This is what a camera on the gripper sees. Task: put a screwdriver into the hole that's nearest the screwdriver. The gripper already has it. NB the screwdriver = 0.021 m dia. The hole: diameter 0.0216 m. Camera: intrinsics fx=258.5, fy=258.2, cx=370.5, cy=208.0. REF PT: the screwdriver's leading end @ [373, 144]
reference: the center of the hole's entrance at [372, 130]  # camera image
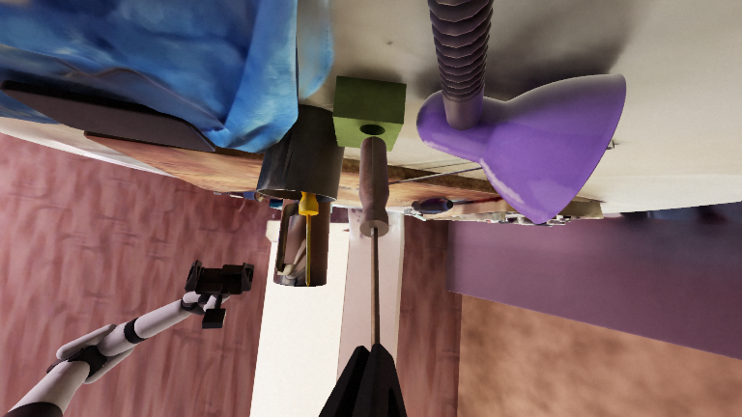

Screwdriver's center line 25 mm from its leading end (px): [373, 163]
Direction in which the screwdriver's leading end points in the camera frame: [0.00, -0.75, 0.66]
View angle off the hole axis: 67°
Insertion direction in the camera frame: [0.08, -0.99, 0.11]
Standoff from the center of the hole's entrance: 12 mm
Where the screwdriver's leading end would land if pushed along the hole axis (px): [374, 130]

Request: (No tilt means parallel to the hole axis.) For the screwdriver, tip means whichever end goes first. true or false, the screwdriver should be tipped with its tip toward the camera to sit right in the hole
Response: true

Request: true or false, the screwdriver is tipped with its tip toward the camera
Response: false

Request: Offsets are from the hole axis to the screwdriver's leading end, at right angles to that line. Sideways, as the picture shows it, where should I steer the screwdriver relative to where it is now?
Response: Further left

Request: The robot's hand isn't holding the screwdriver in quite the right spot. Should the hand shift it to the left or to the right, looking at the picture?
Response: It should shift it to the left.

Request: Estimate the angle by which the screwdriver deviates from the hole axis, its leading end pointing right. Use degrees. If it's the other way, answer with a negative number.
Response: -3
